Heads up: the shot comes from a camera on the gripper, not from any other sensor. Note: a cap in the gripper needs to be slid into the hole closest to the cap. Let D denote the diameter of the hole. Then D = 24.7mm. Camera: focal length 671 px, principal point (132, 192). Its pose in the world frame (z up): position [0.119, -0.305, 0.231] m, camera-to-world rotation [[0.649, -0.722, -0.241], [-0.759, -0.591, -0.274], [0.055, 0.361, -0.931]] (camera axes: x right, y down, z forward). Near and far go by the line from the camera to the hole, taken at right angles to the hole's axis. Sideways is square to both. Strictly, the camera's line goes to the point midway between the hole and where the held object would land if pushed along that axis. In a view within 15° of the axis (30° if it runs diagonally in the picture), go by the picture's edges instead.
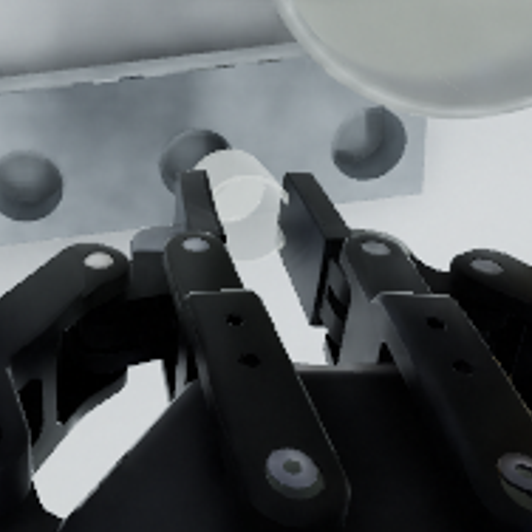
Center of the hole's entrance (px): (197, 165)
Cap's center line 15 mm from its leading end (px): (236, 203)
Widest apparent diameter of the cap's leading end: 80 px
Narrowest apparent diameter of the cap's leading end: 74 px
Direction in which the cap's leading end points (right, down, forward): [-0.02, -0.30, 0.95]
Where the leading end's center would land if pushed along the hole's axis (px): (212, 157)

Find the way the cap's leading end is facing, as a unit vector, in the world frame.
[-0.03, -0.07, -1.00]

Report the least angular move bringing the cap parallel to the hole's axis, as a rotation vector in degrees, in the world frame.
[4, -2, 0]

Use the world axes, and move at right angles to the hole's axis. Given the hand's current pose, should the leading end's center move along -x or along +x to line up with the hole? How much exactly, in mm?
-x, 5 mm

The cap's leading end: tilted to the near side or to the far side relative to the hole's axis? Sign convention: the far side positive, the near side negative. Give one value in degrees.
4.1

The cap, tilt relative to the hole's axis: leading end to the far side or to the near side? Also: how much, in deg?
Far side, 4.1 degrees
